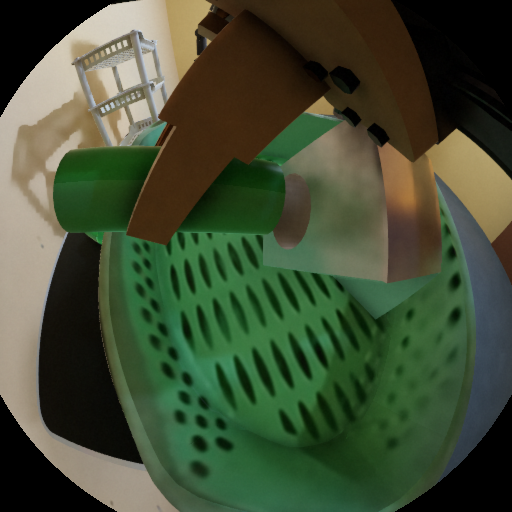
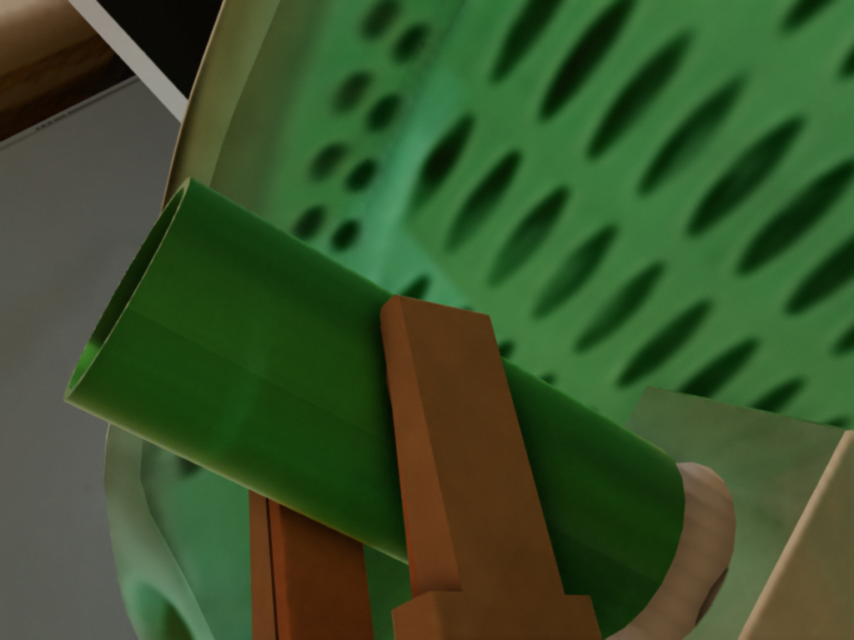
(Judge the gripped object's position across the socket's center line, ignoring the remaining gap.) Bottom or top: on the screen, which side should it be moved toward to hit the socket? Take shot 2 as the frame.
top

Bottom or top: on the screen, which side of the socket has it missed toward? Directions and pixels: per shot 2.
bottom

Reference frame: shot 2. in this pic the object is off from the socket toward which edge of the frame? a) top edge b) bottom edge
b

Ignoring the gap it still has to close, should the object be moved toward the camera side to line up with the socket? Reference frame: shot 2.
No

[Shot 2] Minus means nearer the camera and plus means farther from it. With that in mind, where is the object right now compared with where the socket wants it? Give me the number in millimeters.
-4 mm

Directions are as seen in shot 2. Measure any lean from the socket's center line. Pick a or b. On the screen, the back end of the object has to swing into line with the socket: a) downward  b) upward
b

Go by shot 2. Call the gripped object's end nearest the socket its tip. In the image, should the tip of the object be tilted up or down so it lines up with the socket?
down
